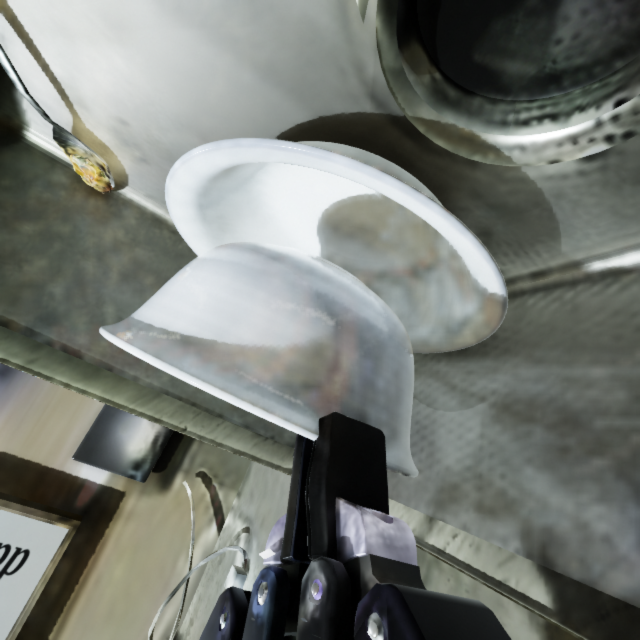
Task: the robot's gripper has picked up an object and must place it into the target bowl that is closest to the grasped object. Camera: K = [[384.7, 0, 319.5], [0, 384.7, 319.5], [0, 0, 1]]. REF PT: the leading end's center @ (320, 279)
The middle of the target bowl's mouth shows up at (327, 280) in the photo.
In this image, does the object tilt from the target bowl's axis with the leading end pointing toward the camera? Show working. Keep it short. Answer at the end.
If it were straight, the object would be seen about 66° from end-on
It's seen about 72° from end-on
Its tail end leans 72 - 66 = 6° away from the camera, so its leading end points toward the camera
So: yes

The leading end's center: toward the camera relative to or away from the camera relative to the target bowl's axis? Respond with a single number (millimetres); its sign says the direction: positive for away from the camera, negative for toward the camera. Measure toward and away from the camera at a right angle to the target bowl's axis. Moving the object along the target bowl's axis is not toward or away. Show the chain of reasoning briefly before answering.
Leading end at (320, 279), target bowl at (327, 280)
Gap along the axis ≈ 8.1 mm
Pushed straight in, it lands at (326, 266)
Its miss has a component of 12.8 px toward the camera
Scale that way ≈ 0.83 px/mm
Offset = 12.8 / 0.83 = 15.4 mm
So: -15.4
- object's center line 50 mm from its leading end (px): (277, 371)
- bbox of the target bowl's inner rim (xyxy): [177, 154, 495, 350]
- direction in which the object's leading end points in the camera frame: [0.41, -0.89, 0.21]
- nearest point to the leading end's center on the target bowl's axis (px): (321, 293)
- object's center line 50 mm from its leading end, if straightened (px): (280, 372)
